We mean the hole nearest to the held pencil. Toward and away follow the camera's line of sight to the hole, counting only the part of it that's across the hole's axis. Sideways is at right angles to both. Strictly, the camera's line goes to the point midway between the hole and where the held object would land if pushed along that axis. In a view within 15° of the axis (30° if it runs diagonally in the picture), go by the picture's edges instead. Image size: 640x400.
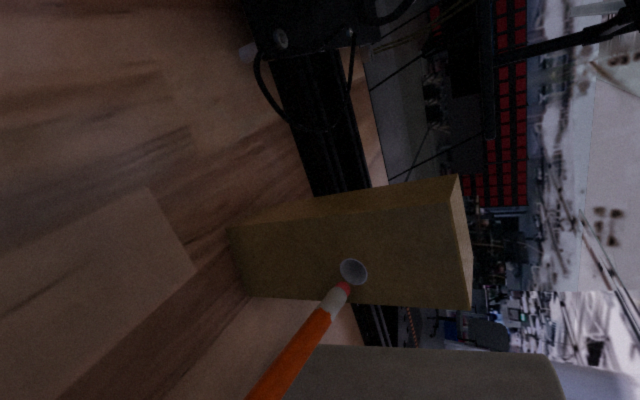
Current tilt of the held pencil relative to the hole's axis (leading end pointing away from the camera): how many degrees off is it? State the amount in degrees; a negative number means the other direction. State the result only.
+3
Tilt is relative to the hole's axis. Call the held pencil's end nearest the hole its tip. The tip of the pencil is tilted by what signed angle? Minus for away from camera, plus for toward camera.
-3°
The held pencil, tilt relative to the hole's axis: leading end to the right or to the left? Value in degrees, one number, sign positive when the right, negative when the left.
0
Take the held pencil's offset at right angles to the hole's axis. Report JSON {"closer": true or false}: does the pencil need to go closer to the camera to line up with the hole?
{"closer": true}
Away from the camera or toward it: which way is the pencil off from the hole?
away
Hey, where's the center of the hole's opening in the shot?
(353, 271)
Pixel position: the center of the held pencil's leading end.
(344, 287)
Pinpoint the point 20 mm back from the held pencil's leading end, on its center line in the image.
(321, 318)
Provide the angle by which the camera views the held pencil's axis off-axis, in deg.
39°
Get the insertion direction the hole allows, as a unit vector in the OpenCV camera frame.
[0.47, -0.29, 0.83]
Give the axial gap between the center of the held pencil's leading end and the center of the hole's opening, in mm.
3.5 mm
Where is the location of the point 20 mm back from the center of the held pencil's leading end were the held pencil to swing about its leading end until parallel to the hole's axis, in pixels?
(320, 320)
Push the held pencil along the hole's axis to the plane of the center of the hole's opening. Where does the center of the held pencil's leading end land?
(347, 282)
